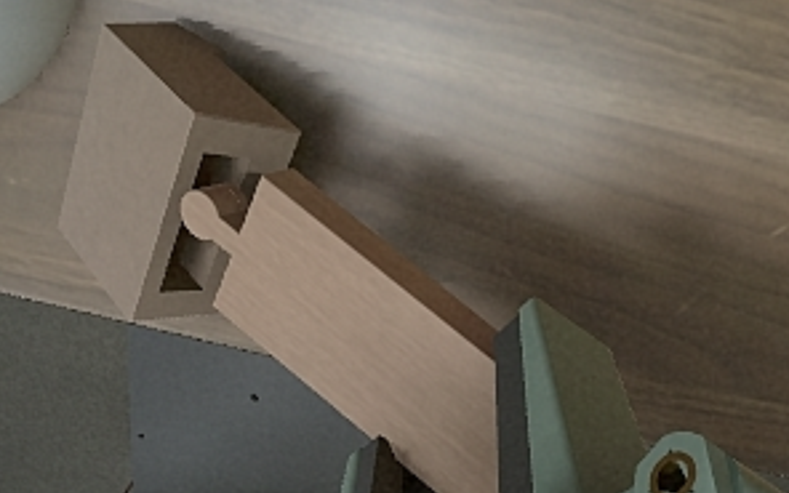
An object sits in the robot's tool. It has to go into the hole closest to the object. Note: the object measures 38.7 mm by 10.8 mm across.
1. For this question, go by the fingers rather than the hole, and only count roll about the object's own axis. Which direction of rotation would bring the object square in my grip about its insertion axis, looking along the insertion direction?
Clockwise
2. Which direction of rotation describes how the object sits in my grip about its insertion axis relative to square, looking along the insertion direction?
Counterclockwise
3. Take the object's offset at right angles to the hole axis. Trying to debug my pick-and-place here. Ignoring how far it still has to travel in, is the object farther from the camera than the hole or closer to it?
Closer
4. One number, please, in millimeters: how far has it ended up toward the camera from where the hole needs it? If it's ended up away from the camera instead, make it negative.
+11 mm
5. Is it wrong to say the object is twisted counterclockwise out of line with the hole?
No
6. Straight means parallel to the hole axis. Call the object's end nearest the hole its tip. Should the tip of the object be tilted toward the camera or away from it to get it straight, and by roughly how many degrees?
Away from the camera, 16°
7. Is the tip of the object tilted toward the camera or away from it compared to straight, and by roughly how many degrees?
Toward the camera, 16°
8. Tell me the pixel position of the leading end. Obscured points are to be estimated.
(198, 196)
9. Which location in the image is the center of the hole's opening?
(203, 227)
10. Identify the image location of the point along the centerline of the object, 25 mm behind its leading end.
(276, 260)
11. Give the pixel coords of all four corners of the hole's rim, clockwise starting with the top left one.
(203, 152), (250, 158), (203, 289), (158, 292)
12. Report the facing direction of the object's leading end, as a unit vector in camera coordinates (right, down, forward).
[-0.78, -0.62, 0.10]
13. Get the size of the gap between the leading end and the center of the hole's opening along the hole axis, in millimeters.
3
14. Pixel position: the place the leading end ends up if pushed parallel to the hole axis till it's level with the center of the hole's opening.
(192, 190)
